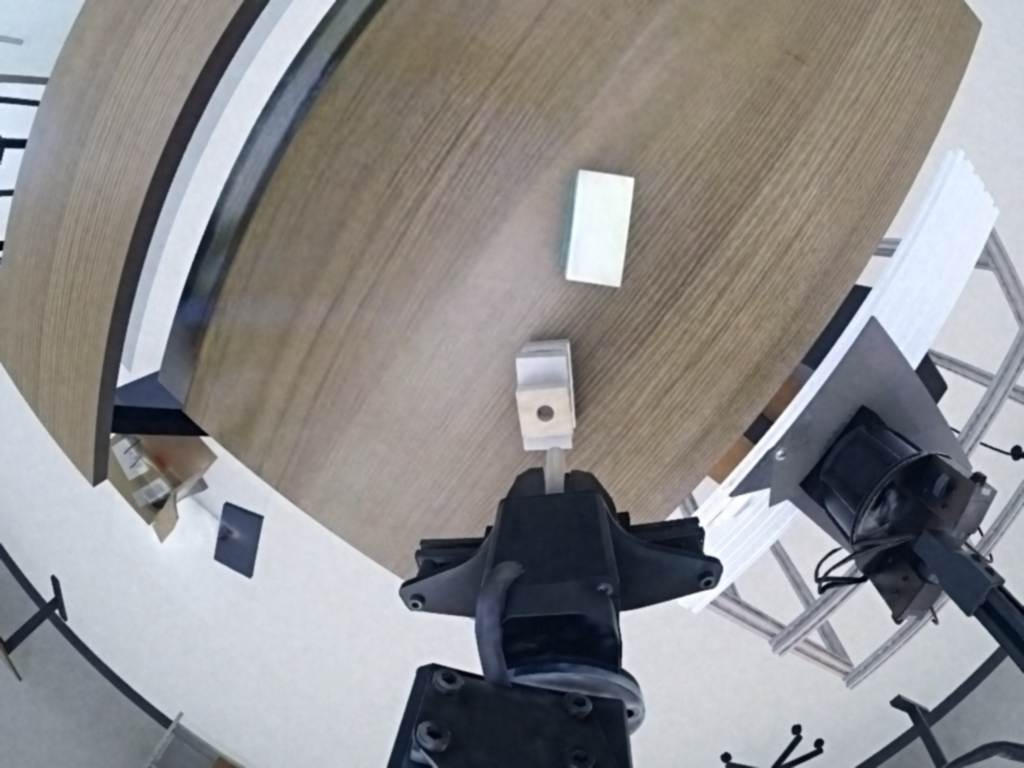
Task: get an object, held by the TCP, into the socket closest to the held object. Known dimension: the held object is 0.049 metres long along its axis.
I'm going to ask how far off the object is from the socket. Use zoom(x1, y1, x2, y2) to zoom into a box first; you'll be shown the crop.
zoom(480, 390, 610, 520)
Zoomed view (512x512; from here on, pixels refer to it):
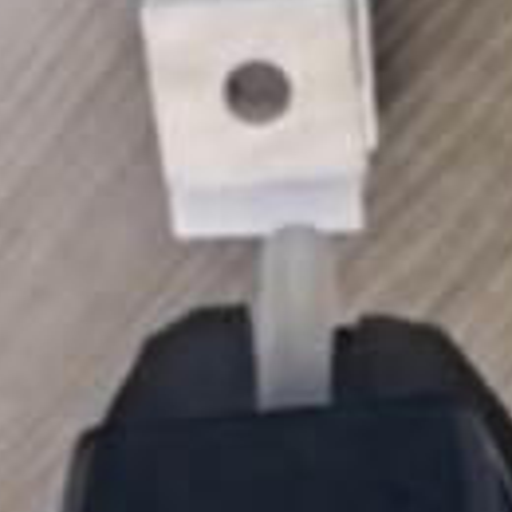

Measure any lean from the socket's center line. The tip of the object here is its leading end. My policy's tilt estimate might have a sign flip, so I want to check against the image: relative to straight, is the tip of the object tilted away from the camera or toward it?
The tip is tilted toward the camera.

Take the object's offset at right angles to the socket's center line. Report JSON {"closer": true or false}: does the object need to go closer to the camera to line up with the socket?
{"closer": true}

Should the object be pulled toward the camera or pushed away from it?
pulled

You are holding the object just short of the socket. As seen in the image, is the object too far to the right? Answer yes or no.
Yes
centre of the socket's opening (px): (257, 93)
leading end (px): (297, 252)
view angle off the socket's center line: 21 degrees
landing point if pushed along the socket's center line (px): (299, 128)
